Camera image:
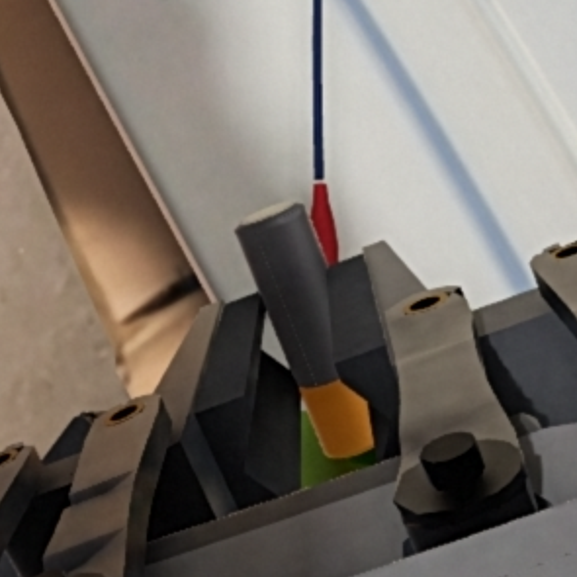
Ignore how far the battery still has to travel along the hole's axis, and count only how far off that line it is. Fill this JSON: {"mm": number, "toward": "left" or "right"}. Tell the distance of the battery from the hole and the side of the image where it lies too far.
{"mm": 4.5, "toward": "left"}
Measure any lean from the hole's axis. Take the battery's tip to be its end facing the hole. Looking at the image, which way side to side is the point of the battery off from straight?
Right
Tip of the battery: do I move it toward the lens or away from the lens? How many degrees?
Away from the lens, 9°
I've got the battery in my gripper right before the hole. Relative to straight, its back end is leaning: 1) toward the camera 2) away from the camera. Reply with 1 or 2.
2
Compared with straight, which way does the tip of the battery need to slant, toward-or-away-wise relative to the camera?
Away from the camera
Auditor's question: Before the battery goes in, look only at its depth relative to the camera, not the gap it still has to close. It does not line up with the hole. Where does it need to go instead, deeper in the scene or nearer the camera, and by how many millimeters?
Deeper in the scene, 2.2 mm
